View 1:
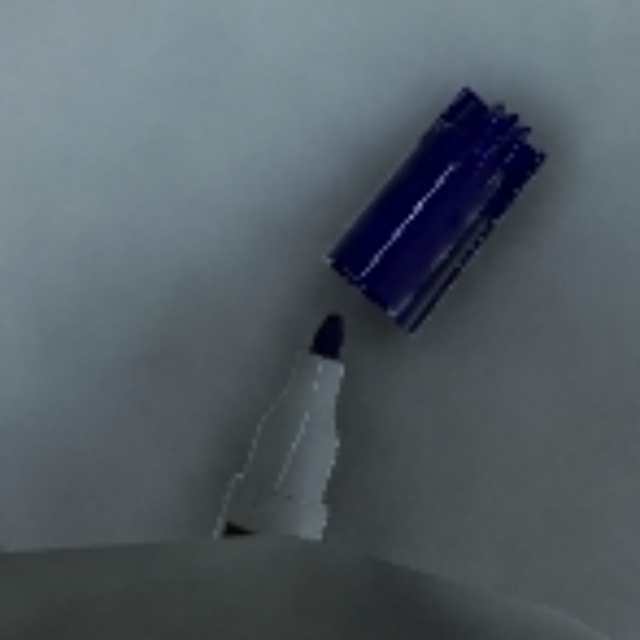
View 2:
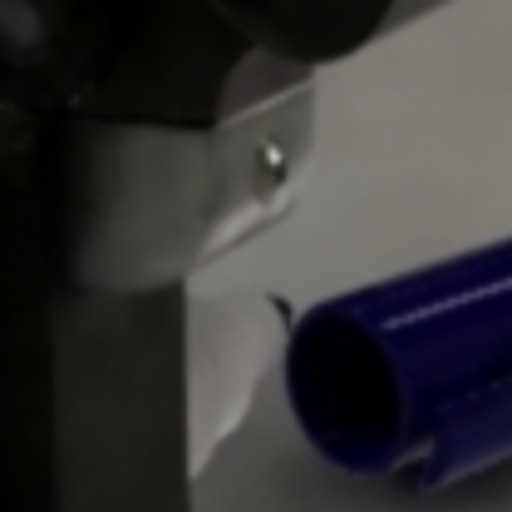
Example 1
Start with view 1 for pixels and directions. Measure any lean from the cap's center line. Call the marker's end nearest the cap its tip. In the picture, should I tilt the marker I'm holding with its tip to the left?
No
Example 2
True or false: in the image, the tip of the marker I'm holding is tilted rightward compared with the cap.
False
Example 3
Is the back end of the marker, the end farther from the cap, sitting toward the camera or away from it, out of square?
Toward the camera
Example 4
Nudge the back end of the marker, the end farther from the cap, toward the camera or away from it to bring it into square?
Away from it
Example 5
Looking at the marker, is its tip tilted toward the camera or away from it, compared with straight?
away
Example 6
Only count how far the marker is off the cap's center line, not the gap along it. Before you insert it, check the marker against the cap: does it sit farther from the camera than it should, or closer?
Closer
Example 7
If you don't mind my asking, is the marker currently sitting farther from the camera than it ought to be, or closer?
closer
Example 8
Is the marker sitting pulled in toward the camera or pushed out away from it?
Pulled in toward the camera, 8.7 mm.
